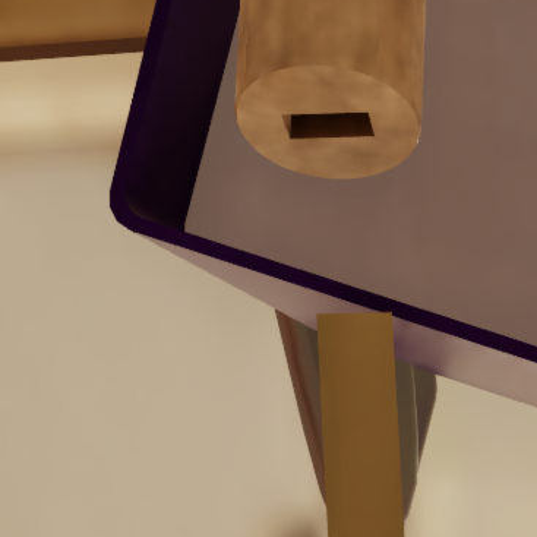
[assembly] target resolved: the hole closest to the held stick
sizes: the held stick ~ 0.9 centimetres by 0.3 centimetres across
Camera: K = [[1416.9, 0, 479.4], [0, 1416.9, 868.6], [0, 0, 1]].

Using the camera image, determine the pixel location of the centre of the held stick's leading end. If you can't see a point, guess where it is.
(354, 319)

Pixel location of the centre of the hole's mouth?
(328, 125)

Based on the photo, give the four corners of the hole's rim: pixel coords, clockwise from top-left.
(281, 114), (368, 112), (374, 136), (290, 138)

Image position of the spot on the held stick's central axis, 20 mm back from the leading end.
(363, 480)

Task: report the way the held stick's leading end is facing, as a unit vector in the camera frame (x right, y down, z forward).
[-0.06, -0.99, 0.08]

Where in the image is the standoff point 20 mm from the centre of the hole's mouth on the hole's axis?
(321, 279)

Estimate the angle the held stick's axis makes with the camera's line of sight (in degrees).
64 degrees

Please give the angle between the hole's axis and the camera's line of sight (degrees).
57 degrees

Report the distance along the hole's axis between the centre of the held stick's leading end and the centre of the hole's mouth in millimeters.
25.9 mm

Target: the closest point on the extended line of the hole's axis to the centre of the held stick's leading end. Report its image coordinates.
(319, 325)

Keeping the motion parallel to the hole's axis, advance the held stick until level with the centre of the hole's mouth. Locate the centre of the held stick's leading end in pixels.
(362, 117)

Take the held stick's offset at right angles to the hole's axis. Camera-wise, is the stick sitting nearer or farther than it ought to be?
nearer

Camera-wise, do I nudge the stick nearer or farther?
farther

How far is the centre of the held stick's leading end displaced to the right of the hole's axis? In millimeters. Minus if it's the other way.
4.2

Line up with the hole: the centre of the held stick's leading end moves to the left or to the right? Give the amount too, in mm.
Left, 4.2 mm

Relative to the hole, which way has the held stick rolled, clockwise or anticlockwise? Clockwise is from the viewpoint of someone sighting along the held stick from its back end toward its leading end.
Clockwise

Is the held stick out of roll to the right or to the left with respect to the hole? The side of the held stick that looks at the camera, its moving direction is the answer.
Right

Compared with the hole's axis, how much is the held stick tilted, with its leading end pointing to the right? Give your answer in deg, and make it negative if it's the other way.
-5
